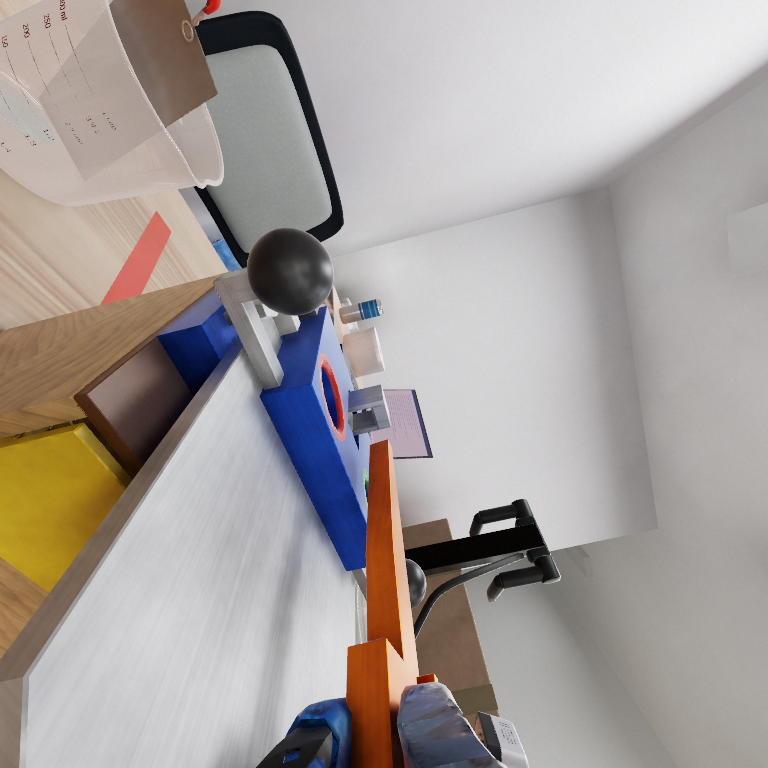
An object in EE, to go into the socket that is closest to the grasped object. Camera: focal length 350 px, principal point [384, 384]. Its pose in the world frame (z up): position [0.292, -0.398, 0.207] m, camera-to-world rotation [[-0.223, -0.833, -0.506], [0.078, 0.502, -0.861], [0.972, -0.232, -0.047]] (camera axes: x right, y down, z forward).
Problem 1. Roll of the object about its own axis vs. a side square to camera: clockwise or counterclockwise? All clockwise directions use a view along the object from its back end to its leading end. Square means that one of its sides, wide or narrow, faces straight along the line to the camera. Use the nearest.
counterclockwise
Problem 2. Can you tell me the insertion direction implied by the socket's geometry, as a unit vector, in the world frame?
[0.00, -1.00, 0.00]
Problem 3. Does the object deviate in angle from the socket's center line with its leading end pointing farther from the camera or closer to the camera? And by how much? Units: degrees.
0°
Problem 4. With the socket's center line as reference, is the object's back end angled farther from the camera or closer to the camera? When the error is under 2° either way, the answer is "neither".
neither
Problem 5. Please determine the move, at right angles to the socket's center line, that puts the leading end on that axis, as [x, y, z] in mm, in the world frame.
[0.9, 0.0, -7.3]
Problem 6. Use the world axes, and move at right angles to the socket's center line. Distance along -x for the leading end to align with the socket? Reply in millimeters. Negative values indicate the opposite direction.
-0.9
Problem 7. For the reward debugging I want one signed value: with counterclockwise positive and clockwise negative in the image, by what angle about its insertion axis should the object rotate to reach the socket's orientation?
-7°
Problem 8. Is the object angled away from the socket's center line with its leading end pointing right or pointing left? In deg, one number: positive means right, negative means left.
1
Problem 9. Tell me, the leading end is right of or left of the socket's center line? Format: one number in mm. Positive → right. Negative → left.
7.4
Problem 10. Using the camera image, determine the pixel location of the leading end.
[380, 445]
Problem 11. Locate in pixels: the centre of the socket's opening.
[361, 419]
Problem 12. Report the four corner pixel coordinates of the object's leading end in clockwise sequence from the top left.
[369, 444], [387, 438], [392, 447], [373, 453]
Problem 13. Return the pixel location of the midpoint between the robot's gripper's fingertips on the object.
[384, 679]
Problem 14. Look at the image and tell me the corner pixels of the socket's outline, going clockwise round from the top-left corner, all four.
[346, 413], [371, 408], [376, 425], [352, 430]
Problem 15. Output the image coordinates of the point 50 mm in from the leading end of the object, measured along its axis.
[389, 560]
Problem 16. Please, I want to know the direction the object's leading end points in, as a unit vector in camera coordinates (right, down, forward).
[-0.06, -0.50, 0.86]
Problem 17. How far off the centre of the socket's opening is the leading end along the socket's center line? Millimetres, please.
19.7 mm
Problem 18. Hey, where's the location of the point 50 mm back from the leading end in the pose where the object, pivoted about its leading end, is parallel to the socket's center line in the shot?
[392, 560]
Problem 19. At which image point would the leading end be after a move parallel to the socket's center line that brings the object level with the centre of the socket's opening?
[377, 417]
